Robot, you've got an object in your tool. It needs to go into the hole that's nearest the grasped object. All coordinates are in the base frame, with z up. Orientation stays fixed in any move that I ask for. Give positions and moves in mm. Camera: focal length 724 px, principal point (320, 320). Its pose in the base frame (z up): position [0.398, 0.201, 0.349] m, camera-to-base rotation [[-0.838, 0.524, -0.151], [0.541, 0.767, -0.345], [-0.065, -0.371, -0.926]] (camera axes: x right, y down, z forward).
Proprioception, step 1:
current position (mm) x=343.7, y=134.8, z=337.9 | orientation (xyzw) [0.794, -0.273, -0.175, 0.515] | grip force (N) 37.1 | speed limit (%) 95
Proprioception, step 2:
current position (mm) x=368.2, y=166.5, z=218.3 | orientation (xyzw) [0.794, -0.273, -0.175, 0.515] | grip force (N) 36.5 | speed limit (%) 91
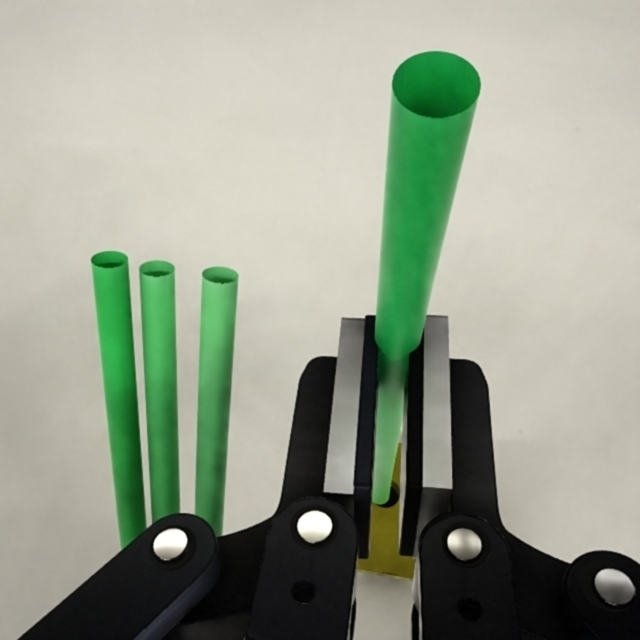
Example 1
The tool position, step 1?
x=343.7, y=134.8, z=337.9

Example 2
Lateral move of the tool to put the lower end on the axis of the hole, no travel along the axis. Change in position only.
x=-4.4, y=-1.8, z=0.0

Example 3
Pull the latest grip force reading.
36.5 N
